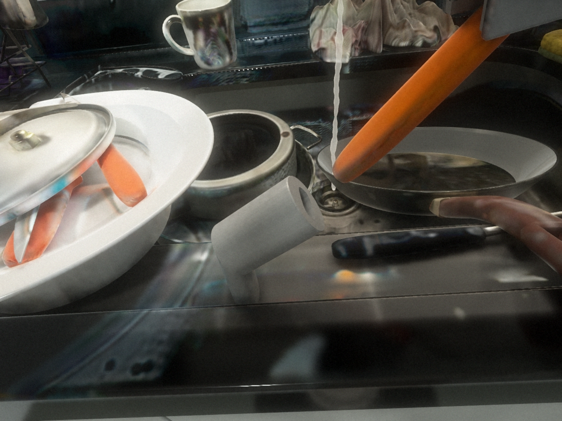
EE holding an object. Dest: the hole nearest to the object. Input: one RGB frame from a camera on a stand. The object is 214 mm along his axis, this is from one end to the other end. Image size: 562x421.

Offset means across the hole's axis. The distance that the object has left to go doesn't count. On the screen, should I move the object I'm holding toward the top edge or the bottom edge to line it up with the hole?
bottom

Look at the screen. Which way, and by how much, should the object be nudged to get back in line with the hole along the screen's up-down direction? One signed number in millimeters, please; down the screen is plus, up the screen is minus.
+2.9 mm

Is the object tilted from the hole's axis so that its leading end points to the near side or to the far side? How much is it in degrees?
10° to the far side

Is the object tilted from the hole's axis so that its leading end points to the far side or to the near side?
Far side

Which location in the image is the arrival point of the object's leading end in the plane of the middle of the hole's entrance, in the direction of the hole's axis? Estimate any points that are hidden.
(305, 196)

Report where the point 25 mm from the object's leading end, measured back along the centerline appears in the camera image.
(378, 135)

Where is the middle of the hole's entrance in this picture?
(306, 202)

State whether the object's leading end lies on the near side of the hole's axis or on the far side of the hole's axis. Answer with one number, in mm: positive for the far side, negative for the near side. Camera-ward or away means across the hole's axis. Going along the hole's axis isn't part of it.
3.7

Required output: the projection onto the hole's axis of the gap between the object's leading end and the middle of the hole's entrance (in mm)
17.5

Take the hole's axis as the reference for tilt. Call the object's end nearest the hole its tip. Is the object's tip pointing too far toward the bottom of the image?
Yes

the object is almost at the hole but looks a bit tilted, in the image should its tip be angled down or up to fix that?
its tip should be angled up.

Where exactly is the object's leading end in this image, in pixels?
(337, 176)
